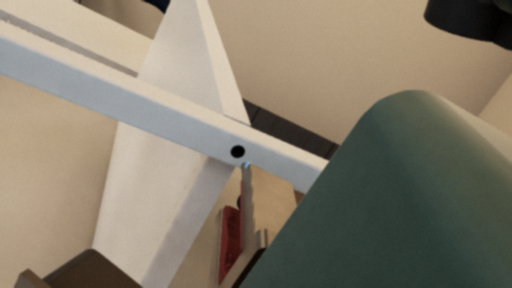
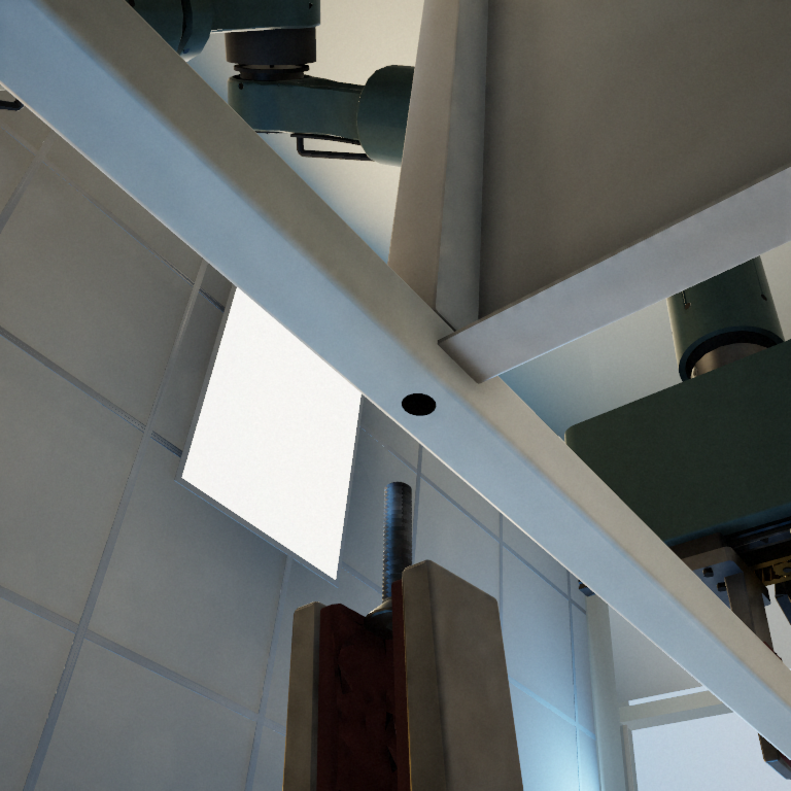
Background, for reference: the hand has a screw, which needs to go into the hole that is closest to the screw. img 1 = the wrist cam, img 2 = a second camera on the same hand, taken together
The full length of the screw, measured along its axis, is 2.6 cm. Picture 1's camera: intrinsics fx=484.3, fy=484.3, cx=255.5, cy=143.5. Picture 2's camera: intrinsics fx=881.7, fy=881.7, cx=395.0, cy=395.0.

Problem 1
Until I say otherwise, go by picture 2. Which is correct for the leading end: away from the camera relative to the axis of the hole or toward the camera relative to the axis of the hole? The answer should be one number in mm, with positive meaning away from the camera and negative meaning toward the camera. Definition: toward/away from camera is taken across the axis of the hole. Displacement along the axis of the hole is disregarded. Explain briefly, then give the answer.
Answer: Picture 2: leading end at (398, 487), hole at (418, 404)
Picture 1: leading end at (246, 166), hole at (237, 151)
Let g be the gap along the axis, d the offset away from picture 2's camera, and s the offset to the right in picture 2
s ≈ -2.3 mm
In picture 2 it looks 14.5 mm out along the axis: 0.76 g + 0.66 d + 0.01 s = 14.5
In picture 1 it looks 6.6 mm out along the axis: 0.49 g - 0.86 d + 0.12 s = 6.6
Solving: g = 17.4 mm, d = 1.9 mm
Answer: +1.9

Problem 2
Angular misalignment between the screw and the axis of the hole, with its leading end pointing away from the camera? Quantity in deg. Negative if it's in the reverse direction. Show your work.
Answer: If it were straight, the screw would be seen about 55° from end-on
It's seen about 55° from end-on
Its rear end leans 55 - 55 = 0°
Answer: 0

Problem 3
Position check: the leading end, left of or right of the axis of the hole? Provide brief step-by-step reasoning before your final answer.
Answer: Leading end at (398, 487), hole at (418, 404)
Gap along the axis ≈ 17.4 mm
Pushed straight in, it lands at (405, 410)
Its miss has a component of 12.4 px left
Scale that way ≈ 5.42 px/mm
Offset = 12.4 / 5.42 = 2.3 mm
Answer: left

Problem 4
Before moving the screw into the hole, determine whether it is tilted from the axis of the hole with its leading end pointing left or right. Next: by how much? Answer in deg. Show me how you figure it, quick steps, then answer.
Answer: Leading end at (398, 487)
10 mm back along its center line: (397, 537)
If it were straight, that would be at (393, 536)
The difference has a component of 4.7 px right
At about 6.07 px/mm, that's 4.7 / 6.07 = 0.8 mm
Its rear end leans asin(0.8 / 10) = 5° that way, so its leading end points left
Answer: left, 5°
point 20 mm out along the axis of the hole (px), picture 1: (244, 175)
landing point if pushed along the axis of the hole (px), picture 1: (241, 146)

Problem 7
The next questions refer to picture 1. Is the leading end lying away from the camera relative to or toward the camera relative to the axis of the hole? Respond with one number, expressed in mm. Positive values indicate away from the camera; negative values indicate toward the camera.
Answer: -2.3

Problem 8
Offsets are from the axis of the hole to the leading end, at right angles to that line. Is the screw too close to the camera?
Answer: Yes.

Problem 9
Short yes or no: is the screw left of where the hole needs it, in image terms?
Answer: No
